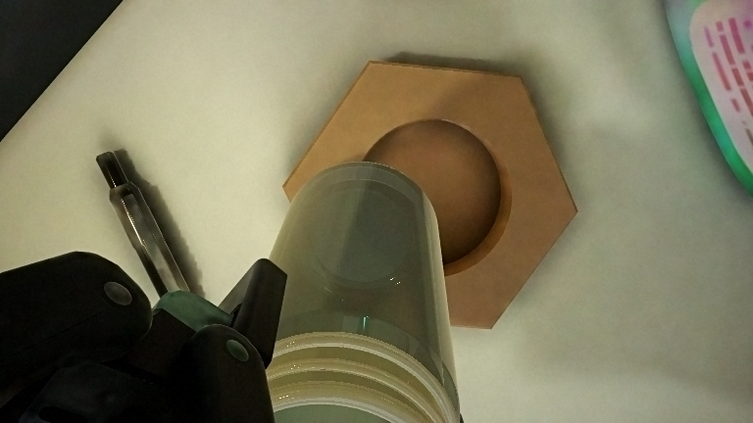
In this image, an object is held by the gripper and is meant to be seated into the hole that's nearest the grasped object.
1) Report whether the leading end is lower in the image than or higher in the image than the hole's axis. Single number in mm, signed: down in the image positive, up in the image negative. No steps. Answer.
9
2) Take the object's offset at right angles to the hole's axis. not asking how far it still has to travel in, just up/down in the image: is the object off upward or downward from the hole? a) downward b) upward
a
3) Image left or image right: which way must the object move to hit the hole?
Image right
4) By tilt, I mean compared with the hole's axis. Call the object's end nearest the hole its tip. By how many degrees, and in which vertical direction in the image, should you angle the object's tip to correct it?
15° down
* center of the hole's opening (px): (432, 199)
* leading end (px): (362, 230)
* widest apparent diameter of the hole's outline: 161 px
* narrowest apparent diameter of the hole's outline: 157 px
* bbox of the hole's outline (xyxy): [352, 119, 511, 277]
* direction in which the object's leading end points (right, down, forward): [0.03, -0.39, 0.92]
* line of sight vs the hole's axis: 10 degrees
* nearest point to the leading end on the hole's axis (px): (436, 202)
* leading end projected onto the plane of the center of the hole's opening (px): (361, 226)
